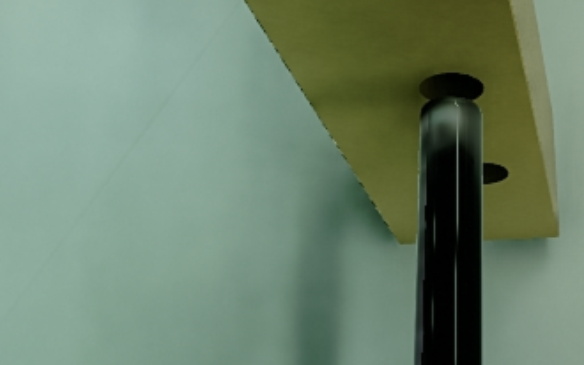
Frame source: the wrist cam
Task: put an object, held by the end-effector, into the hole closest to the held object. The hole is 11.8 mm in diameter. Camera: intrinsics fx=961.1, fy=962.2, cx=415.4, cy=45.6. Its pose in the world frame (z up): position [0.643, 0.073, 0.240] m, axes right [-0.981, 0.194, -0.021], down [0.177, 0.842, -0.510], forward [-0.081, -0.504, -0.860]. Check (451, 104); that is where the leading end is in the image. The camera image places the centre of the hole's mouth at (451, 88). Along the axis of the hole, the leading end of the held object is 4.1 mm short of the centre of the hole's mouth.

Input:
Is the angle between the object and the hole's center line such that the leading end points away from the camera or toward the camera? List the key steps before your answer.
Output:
If it were straight, the object would be seen about 63° from end-on
It's seen about 68° from end-on
Its back end leans 68 - 63 = 5° away from the camera, so its leading end points toward the camera
Answer: Toward

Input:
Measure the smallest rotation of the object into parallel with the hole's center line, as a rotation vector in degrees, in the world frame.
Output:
[5, -1, 1]

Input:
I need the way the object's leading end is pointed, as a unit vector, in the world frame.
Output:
[-0.22, -0.97, 0.09]

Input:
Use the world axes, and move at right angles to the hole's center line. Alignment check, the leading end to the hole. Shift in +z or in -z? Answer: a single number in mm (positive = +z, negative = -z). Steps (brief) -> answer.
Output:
Move right ≈ 0.0 mm, along [-0.98, 0.21, 0.01]
Move away from the camera ≈ 1.8 mm, along [-0.01, 0.00, -1.00]
z: 0.0 × 0.01 + 1.8 × -1.0 = -1.8 mm
Answer: -1.8
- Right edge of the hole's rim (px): (484, 88)
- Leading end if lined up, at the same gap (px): (451, 109)
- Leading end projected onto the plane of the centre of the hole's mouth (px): (451, 84)
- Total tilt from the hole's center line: 5°
